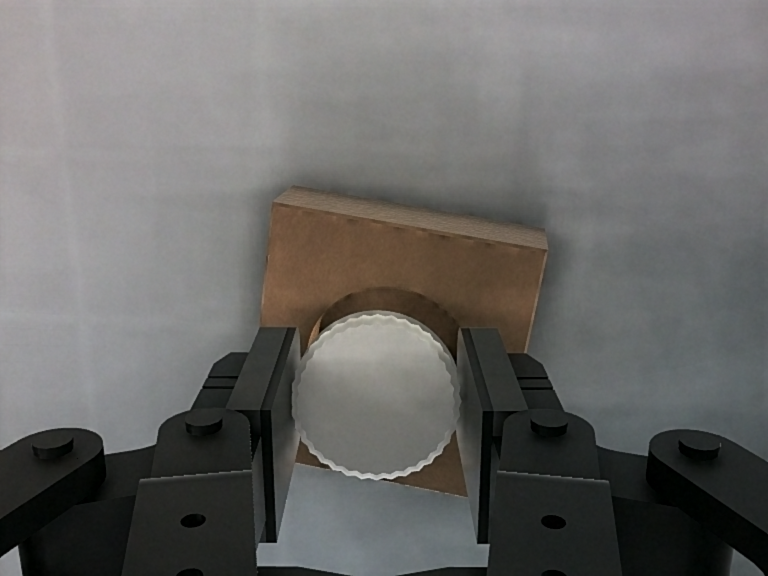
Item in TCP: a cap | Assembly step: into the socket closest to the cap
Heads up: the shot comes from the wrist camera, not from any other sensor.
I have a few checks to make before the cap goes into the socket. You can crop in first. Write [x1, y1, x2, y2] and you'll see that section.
[190, 200, 470, 480]
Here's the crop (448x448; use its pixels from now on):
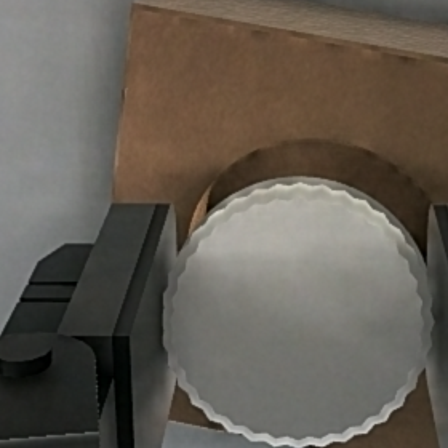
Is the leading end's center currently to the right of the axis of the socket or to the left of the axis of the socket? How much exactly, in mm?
0.4 mm left
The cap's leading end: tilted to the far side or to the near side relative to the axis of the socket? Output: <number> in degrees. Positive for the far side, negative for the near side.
+20
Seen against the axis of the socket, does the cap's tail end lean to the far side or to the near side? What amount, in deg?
20° to the near side
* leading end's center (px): (301, 307)
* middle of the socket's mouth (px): (319, 266)
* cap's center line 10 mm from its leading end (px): (300, 316)
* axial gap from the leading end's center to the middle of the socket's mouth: 12.2 mm
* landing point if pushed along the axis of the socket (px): (315, 268)
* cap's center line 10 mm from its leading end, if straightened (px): (288, 344)
